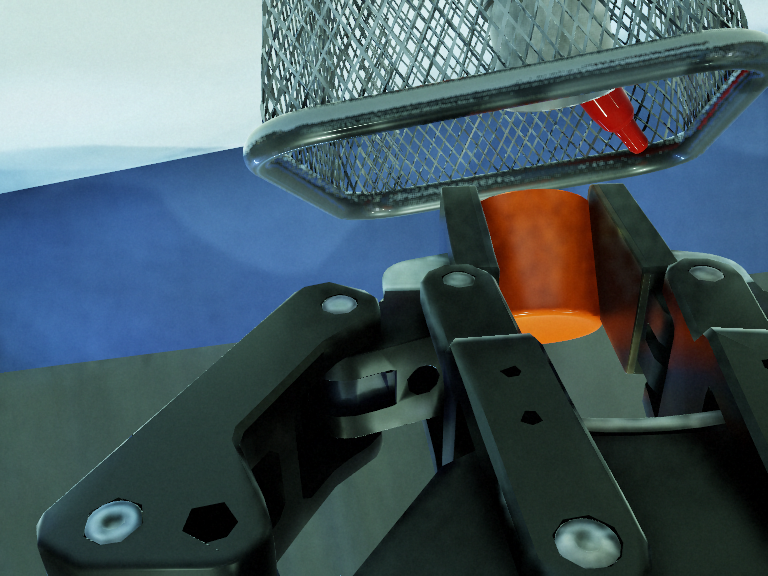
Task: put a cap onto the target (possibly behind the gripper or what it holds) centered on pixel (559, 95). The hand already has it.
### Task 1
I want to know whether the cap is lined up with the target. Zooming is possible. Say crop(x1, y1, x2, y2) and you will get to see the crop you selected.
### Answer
crop(320, 70, 670, 420)
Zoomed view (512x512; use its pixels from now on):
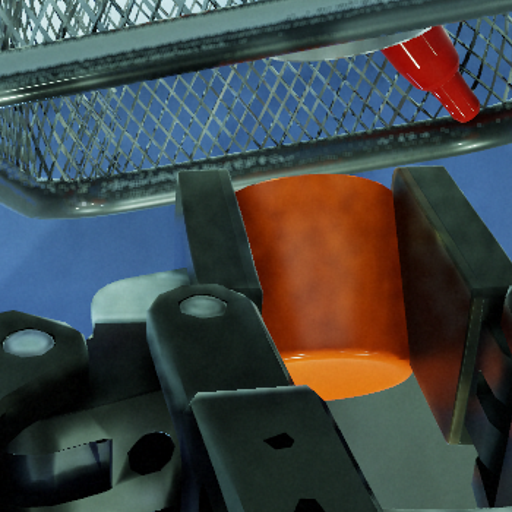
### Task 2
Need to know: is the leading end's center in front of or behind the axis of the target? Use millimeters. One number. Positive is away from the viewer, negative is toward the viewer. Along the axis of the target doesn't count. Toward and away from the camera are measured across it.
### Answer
6.8
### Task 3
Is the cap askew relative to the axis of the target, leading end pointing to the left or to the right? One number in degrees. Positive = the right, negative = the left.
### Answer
3
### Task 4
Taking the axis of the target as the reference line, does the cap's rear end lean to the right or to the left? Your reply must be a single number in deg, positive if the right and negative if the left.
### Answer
-3
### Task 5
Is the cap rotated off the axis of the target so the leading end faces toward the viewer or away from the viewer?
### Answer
Away
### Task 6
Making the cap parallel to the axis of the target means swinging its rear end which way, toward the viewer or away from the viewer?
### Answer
Away
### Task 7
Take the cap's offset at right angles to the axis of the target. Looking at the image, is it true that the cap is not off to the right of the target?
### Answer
Yes
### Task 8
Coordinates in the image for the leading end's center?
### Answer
x=300, y=211
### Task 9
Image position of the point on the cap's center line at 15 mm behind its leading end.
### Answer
x=309, y=311
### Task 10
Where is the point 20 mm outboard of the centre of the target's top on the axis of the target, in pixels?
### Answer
x=372, y=179
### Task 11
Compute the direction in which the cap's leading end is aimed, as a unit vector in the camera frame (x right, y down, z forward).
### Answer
[-0.03, -0.95, 0.30]
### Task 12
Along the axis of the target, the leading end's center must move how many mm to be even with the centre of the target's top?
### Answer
21.9 mm
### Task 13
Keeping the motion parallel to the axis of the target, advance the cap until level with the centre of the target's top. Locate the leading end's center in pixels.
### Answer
x=278, y=63
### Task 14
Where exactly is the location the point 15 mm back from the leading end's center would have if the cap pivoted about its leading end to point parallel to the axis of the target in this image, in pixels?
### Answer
x=316, y=314
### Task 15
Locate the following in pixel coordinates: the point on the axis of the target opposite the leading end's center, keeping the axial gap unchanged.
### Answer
x=374, y=193
